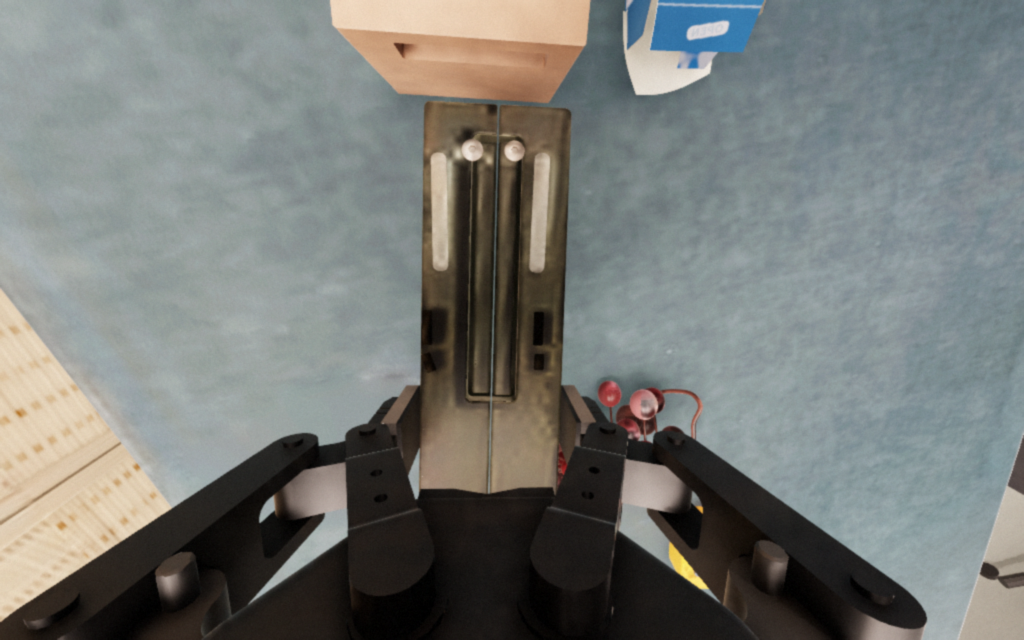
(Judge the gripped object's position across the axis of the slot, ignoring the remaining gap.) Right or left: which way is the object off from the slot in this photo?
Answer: It's off to the right.
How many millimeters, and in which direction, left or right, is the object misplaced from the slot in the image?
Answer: 10.0 mm, right
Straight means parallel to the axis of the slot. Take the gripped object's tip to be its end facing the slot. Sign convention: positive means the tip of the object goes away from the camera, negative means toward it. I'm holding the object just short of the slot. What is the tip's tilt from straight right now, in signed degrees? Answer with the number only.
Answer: 16
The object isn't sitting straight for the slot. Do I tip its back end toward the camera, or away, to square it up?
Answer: Away
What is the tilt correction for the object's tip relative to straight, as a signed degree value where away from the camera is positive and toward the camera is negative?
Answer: -16°
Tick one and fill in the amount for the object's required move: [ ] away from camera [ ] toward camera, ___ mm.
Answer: Away from camera, 2.8 mm
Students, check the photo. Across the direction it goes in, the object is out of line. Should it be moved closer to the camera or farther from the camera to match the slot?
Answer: Farther
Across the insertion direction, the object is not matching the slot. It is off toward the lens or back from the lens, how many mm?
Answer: Toward the lens, 2.8 mm.
